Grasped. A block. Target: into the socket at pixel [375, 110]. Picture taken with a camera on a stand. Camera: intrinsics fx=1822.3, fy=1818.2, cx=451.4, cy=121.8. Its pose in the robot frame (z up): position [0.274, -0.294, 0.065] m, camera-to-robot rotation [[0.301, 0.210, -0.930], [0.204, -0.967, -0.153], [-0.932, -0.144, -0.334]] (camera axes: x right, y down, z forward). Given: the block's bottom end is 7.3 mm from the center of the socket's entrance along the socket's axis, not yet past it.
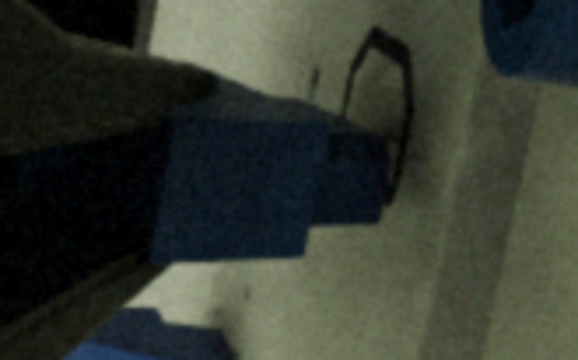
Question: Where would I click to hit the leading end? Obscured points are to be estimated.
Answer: (330, 156)
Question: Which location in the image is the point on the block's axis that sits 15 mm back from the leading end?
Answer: (202, 155)
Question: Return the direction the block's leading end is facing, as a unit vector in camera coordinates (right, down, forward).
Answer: [0.71, 0.02, 0.71]
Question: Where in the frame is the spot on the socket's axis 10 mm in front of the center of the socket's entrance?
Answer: (280, 95)
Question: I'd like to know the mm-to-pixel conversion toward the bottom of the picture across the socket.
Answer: 9.9
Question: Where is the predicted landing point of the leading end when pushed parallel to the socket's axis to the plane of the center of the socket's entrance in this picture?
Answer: (404, 167)
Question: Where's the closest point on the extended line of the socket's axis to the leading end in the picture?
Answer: (305, 99)
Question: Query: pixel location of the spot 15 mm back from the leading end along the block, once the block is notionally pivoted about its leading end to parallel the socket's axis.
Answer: (173, 133)
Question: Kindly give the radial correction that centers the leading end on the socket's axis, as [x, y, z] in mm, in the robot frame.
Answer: [-12.8, 2.9, 0.0]
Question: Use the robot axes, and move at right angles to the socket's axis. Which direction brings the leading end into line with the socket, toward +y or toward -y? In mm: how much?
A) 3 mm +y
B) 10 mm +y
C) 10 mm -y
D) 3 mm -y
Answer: A
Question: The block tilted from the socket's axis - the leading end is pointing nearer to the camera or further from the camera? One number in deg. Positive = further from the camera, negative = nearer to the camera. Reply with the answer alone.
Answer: 25.8
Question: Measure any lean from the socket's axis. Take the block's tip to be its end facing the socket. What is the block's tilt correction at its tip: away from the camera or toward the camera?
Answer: The tip needs 25.8° toward the camera.
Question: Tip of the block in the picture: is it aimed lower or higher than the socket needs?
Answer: higher
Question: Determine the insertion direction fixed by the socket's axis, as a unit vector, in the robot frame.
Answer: [0.00, 0.00, -1.00]
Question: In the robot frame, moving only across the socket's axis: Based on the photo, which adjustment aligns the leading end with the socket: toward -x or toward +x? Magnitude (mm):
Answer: 13 mm -x
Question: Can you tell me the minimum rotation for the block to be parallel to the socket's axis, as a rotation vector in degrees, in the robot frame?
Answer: [-1, -26, 0]
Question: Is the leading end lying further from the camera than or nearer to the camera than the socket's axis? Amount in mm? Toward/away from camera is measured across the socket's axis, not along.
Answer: 12 mm nearer
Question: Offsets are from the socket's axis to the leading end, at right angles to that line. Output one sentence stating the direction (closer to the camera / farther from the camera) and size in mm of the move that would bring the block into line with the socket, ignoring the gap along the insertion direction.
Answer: Move it 12 mm farther from the camera.
